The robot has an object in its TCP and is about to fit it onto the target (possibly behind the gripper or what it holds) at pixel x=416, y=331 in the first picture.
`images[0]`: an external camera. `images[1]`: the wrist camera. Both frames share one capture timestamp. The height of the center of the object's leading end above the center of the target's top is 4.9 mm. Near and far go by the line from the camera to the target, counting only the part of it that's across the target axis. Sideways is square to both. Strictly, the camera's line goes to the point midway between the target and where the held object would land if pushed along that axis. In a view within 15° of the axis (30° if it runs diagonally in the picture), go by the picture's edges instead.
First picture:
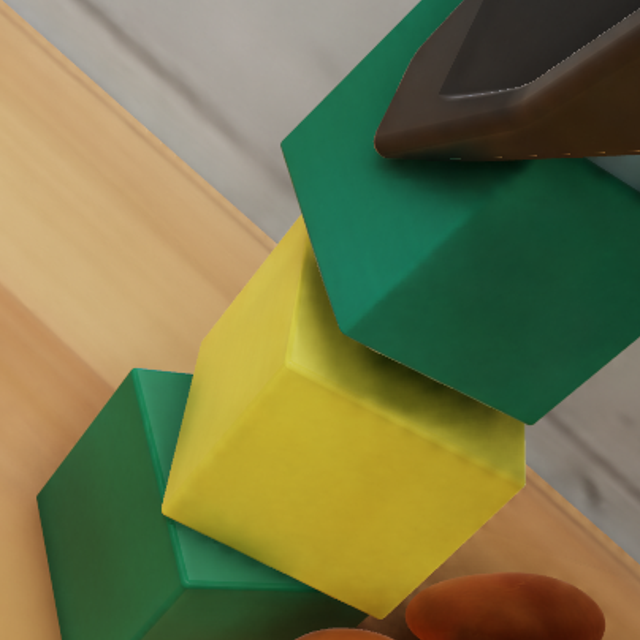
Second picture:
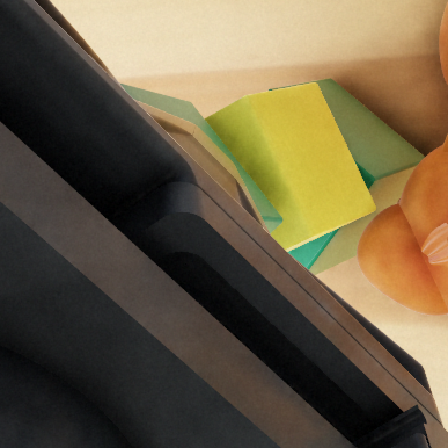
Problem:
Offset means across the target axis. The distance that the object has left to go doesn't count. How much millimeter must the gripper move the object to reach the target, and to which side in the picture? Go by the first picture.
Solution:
4.8 mm to the right
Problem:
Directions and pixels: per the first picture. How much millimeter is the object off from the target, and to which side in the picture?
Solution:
4.8 mm to the left
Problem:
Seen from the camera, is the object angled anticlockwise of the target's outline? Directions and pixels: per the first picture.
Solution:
Yes
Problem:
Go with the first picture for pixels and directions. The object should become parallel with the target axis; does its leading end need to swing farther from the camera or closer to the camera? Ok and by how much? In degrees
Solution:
Farther, 12°
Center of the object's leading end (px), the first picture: (400, 282)
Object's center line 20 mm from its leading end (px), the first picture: (531, 162)
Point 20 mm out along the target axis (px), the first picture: (520, 216)
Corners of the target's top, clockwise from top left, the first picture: (314, 192), (527, 305), (529, 488), (285, 362)
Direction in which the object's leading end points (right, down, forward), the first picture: [-0.64, 0.67, 0.38]
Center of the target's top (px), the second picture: (217, 196)
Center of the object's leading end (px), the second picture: (183, 210)
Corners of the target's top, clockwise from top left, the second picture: (129, 159), (246, 93), (313, 237), (190, 294)
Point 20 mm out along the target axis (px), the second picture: (159, 214)
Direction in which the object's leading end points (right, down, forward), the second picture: [0.48, 0.10, 0.87]
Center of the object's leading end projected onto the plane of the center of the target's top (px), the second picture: (196, 206)
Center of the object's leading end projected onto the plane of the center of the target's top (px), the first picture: (377, 310)
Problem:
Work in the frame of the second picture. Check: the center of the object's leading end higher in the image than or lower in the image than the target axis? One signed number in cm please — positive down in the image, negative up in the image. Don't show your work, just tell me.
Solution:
0.06
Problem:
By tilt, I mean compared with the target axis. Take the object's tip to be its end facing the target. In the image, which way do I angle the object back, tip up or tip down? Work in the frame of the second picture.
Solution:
Tip up
